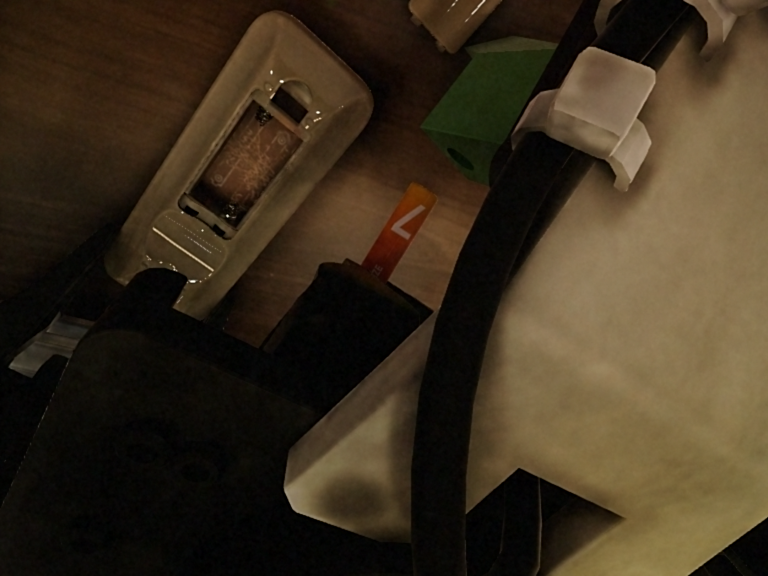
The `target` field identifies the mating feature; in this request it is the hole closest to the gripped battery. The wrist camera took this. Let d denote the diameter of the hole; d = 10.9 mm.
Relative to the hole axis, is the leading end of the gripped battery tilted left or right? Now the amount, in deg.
left, 6.4°
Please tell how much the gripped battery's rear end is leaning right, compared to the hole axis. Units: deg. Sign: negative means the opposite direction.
6.4
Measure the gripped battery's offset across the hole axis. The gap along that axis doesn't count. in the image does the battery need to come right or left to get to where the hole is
right
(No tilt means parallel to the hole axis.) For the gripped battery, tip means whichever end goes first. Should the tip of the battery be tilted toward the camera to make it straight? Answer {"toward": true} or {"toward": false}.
{"toward": false}
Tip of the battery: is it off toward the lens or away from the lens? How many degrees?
Toward the lens, 3.7°
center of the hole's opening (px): [460, 159]
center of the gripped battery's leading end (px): [425, 190]
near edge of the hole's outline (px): [463, 155]
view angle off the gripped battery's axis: 84.1°
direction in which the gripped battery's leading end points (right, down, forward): [0.53, -0.84, -0.12]
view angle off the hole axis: 75.3°
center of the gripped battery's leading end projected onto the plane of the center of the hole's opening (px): [454, 152]
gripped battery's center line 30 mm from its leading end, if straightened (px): [367, 263]
